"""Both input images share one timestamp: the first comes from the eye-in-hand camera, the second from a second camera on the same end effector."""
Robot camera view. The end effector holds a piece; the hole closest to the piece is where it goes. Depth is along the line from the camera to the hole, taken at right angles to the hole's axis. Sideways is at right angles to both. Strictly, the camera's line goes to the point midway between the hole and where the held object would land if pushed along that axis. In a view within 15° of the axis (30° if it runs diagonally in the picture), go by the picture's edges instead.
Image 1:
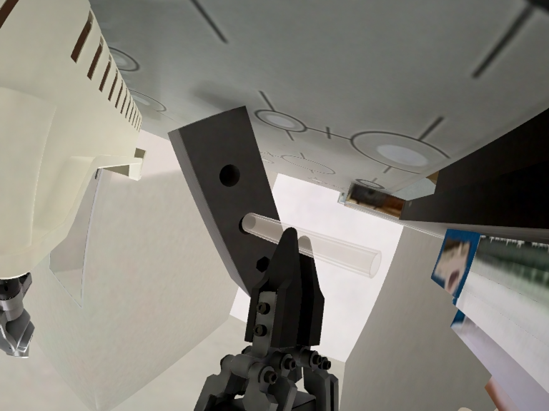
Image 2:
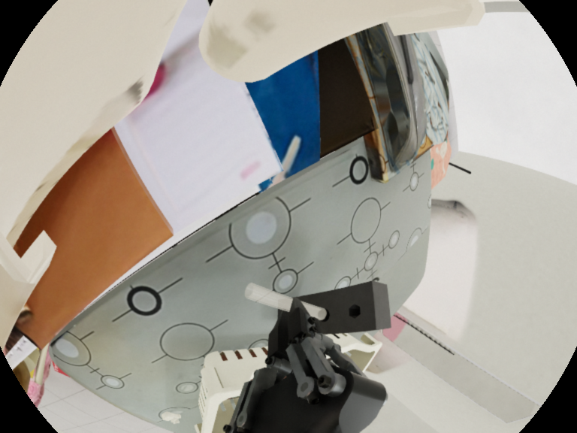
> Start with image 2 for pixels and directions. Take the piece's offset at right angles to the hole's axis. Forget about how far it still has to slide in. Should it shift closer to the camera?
Yes
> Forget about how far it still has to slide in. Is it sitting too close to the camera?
No
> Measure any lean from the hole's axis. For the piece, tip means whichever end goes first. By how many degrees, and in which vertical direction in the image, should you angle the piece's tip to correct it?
8° up
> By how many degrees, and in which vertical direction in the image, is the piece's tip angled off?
8° down
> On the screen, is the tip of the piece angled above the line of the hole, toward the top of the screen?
No
